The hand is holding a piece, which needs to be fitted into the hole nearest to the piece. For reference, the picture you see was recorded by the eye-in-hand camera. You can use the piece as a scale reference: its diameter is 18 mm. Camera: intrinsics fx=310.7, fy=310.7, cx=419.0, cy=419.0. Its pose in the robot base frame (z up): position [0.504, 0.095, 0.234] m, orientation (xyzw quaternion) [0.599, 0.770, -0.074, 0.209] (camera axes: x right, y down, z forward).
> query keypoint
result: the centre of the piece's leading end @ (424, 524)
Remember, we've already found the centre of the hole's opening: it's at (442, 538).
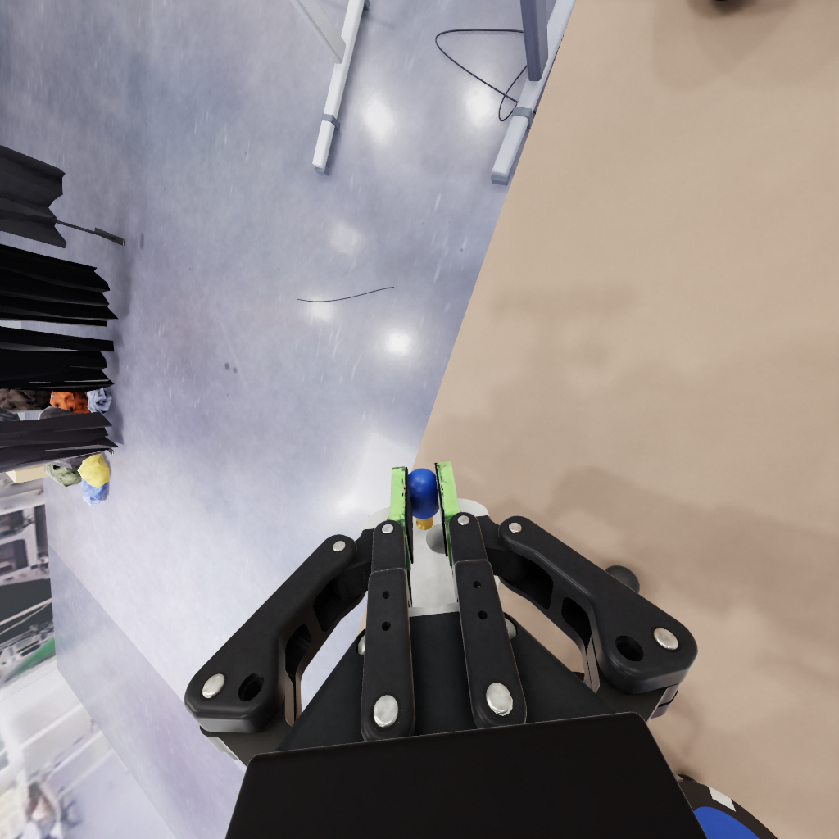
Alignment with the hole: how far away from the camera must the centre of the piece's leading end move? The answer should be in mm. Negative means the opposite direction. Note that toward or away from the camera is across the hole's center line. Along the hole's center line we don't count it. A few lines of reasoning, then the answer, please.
Leading end at (424, 524), hole at (442, 538)
Gap along the axis ≈ 12.9 mm
Pushed straight in, it lands at (425, 536)
Its miss has a component of 1.9 px away from the camera
Scale that way ≈ 1.5 px/mm
Offset = 1.9 / 1.5 = 1.3 mm
So: -1.3

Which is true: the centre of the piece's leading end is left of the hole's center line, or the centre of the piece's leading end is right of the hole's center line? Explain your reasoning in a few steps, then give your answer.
Leading end at (424, 524), hole at (442, 538)
Gap along the axis ≈ 12.9 mm
Pushed straight in, it lands at (425, 536)
Its miss has a component of 16.6 px left
Scale that way ≈ 1.64 px/mm
Offset = 16.6 / 1.64 = 10.1 mm
So: Left

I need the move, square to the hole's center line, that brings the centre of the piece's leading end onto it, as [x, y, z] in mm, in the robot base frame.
[-1.8, 9.7, -2.9]

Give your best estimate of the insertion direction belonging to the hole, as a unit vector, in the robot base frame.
[0.88, 0.03, -0.46]

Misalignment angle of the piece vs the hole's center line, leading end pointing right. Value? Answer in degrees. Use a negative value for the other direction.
0

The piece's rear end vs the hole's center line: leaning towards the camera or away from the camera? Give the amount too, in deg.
0°

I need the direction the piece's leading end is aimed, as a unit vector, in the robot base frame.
[0.88, 0.04, -0.46]

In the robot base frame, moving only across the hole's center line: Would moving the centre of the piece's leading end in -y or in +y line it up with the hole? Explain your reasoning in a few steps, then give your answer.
Move right ≈ 10.2 mm, along [-0.23, 0.90, -0.38]
Move away from the camera ≈ -1.3 mm, along [-0.41, -0.44, -0.80]
y: 10.2 × 0.9 + -1.3 × -0.44 = 9.8 mm
So: +y
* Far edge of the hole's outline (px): (441, 523)
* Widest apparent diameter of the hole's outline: 33 px
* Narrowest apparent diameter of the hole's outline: 30 px
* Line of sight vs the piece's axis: 34°
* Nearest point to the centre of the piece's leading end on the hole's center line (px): (442, 526)
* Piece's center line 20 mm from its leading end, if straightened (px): (423, 503)
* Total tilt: 1°
